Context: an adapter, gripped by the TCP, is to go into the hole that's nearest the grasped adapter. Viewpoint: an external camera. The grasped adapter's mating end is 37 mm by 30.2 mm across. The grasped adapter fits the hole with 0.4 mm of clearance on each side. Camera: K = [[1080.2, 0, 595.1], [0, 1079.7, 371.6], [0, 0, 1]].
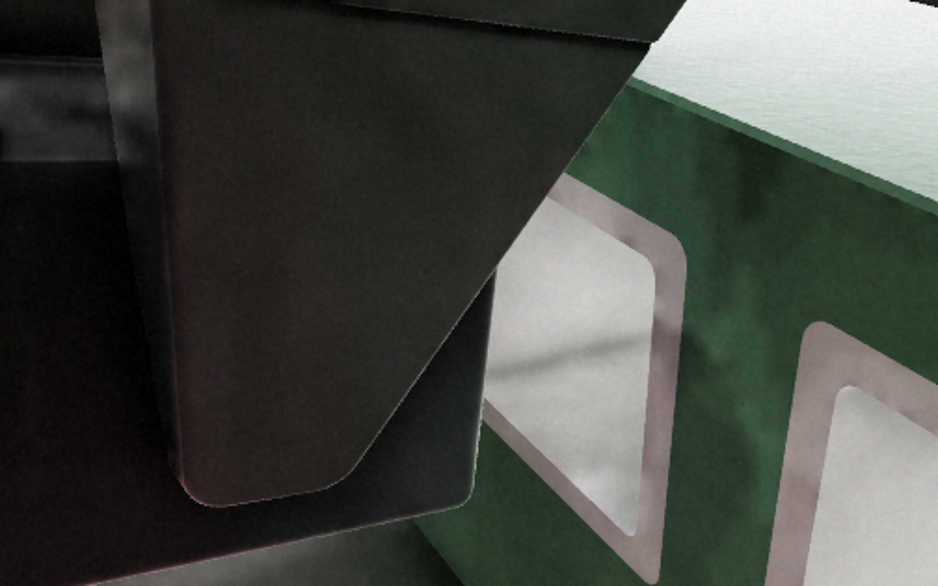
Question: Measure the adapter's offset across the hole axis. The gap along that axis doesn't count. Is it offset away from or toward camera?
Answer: Toward
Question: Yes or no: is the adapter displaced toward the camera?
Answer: Yes
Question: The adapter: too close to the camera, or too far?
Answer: Too close
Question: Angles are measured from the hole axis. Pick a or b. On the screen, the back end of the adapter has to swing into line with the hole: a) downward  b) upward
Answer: a
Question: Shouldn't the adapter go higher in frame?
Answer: No
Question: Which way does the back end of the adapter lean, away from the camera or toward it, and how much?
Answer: Toward the camera, 5 degrees.
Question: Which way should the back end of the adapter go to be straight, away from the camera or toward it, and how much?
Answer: Away from the camera, 5 degrees.
